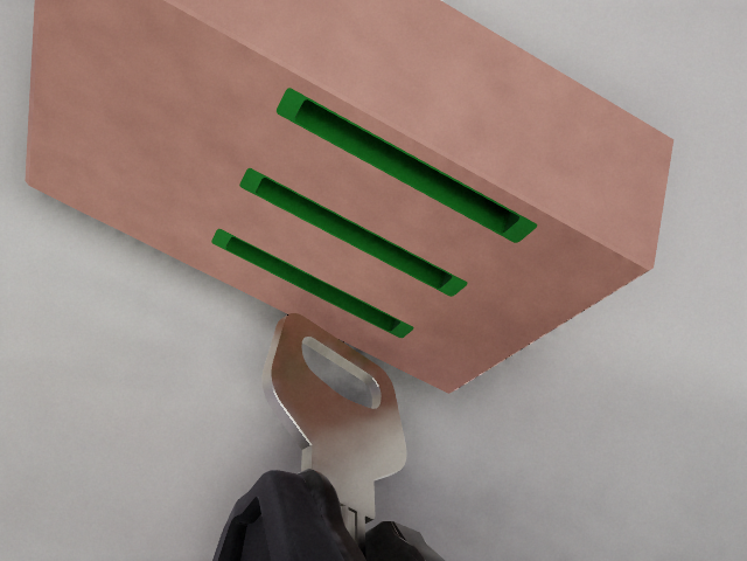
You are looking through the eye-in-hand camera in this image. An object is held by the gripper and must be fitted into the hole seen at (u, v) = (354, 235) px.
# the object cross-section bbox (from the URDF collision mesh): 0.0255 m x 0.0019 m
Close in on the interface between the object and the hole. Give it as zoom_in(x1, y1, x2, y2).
zoom_in(70, 40, 530, 500)
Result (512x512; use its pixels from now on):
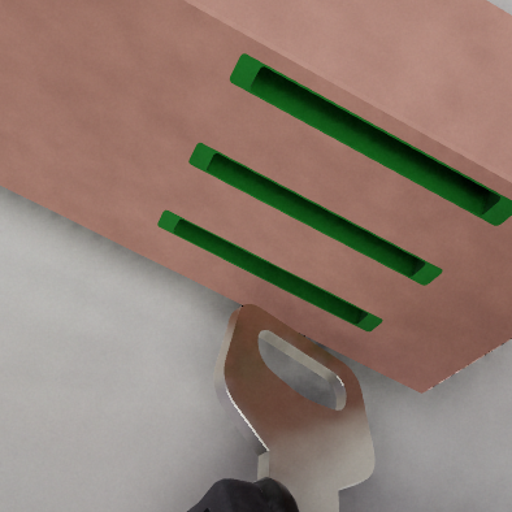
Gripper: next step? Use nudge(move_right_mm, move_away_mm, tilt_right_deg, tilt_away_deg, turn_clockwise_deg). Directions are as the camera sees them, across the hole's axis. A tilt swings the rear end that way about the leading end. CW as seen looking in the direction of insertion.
nudge(-3.3, -15.0, -16, 16, -22)
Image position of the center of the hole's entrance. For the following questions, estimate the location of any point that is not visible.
(317, 217)
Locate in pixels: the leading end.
(298, 338)
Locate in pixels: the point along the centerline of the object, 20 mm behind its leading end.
(299, 476)
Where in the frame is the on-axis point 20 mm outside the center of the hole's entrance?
(257, 362)
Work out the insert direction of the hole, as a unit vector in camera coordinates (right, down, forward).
[0.30, -0.80, 0.52]
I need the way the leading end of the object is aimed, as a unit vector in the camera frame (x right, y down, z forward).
[-0.03, -0.71, 0.70]
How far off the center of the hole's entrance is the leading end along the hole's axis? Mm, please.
8.2 mm
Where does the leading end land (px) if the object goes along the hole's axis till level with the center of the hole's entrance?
(318, 286)
